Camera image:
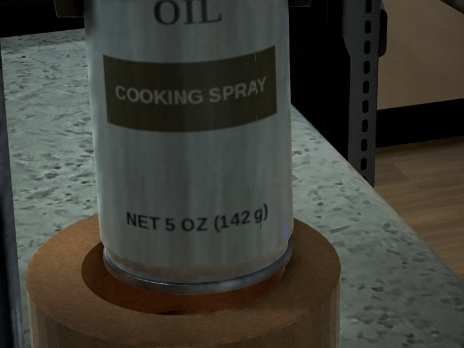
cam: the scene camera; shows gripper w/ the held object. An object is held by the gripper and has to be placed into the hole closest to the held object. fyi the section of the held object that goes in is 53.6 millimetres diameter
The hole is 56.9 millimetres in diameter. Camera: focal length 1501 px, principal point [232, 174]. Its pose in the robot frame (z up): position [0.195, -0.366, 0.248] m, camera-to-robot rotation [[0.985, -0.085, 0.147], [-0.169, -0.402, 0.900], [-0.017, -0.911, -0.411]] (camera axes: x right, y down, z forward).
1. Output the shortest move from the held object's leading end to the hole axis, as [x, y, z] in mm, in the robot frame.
[-4.3, -0.3, 0.0]
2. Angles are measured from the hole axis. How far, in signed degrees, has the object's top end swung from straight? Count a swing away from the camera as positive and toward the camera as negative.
+3.5°
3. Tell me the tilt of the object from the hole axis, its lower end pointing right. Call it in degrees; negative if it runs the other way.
1.0
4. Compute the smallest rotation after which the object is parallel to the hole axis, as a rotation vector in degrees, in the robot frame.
[4, 1, 0]
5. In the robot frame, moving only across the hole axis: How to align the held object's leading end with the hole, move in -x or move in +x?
-x
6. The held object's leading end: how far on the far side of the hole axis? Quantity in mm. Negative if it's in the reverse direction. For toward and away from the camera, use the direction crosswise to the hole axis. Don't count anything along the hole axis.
0.9
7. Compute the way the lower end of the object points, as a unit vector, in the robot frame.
[0.01, -0.06, -1.00]
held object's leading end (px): [198, 254]
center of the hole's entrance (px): [183, 264]
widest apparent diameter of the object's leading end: 188 px
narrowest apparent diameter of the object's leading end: 76 px
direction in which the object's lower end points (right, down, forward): [0.04, 0.93, 0.36]
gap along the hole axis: 2.4 mm
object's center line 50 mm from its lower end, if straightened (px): [193, 87]
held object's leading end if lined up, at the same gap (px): [183, 256]
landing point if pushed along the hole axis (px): [198, 262]
